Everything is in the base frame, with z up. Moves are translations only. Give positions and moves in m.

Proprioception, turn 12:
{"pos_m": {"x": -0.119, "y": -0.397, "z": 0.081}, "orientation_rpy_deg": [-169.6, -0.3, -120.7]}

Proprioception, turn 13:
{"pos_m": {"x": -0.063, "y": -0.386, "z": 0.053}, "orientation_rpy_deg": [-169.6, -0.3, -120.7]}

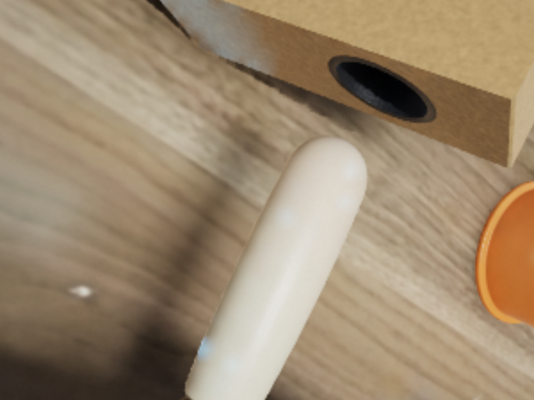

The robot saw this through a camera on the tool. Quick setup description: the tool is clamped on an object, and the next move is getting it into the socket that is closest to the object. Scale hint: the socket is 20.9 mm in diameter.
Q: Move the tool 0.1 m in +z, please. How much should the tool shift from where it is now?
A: {"x": 0.000, "y": 0.000, "z": 0.100}
